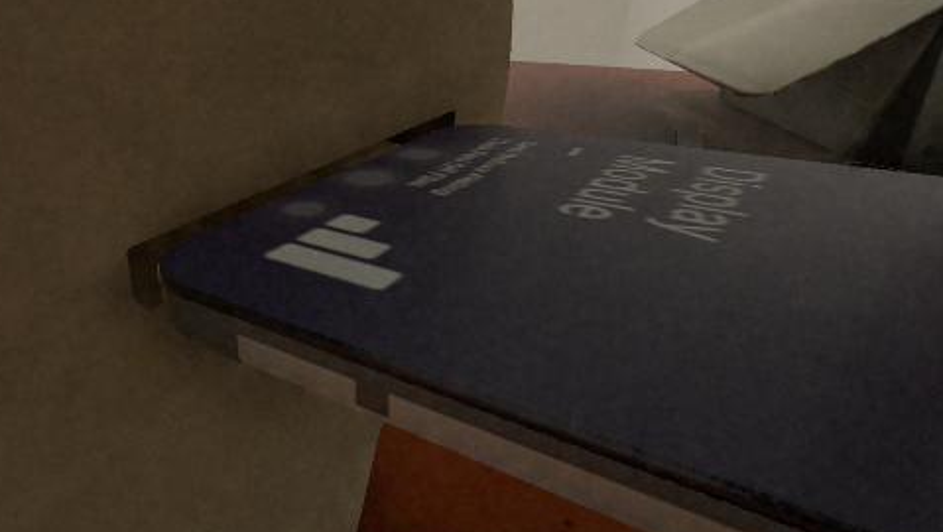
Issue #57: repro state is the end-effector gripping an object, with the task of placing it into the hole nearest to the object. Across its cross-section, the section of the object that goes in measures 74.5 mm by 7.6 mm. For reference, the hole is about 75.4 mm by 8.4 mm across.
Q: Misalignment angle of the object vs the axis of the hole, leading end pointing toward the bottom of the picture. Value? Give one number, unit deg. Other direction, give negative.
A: 3.9

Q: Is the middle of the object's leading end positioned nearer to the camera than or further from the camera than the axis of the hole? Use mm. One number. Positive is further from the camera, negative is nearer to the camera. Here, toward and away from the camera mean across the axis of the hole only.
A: -2.3

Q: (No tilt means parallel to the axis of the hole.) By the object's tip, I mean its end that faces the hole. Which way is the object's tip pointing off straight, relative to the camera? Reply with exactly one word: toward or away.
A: away

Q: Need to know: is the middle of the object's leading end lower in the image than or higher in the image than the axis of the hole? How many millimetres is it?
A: Lower, 1.1 mm

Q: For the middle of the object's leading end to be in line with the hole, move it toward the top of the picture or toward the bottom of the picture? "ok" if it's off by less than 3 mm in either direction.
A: ok

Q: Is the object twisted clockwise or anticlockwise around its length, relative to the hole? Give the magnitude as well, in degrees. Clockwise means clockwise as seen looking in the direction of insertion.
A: Clockwise, 0.5°

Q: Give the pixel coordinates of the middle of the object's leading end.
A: (339, 195)

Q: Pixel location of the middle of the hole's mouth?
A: (337, 186)

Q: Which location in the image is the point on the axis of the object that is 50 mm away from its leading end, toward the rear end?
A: (751, 280)

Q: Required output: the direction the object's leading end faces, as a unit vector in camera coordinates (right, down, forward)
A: [-0.80, -0.21, 0.56]

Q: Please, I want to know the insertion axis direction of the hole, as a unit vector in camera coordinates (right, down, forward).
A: [-0.80, -0.28, 0.53]

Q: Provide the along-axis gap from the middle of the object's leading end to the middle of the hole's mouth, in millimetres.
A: 2.2 mm

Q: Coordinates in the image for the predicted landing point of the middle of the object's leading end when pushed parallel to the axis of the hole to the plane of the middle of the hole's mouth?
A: (326, 191)

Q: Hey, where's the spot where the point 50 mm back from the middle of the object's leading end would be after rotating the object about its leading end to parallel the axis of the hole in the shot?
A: (741, 313)
